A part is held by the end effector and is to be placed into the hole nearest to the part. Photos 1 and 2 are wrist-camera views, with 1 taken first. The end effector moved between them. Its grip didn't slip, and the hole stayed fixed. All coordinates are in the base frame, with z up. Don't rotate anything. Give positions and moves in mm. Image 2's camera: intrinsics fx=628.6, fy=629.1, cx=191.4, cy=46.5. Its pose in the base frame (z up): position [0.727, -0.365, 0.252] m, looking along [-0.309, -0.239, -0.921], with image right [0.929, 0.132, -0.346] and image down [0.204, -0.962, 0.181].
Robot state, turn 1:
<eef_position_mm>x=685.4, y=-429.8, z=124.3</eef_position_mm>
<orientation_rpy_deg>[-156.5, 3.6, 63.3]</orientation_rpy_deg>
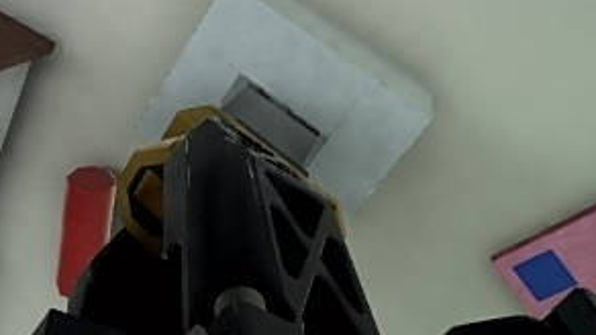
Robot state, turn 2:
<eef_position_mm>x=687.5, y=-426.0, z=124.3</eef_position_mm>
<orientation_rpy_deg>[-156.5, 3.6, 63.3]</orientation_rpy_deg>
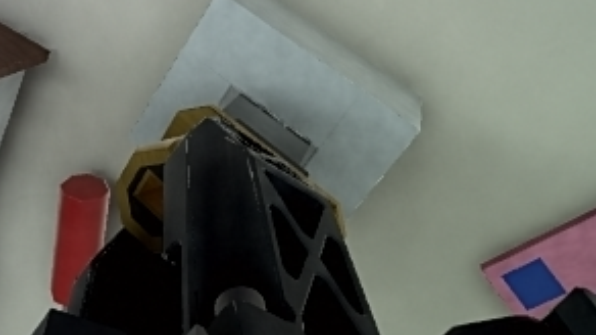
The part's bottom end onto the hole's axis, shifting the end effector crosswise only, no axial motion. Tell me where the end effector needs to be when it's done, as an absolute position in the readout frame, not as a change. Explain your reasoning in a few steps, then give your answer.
Now at x=687.5, y=-426.0, z=124.3
Move by x=-3.3, y=4.4, z=0.0
x: 687.5 - 3.3 = 684.2
y: -426.0 + 4.4 = -421.6
z: 124.3 + 0.0 = 124.3
Answer: x=684.2, y=-421.6, z=124.3
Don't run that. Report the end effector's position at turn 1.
x=685.4, y=-429.8, z=124.3
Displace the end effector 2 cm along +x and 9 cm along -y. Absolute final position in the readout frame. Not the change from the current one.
x=707.5, y=-516.0, z=124.3
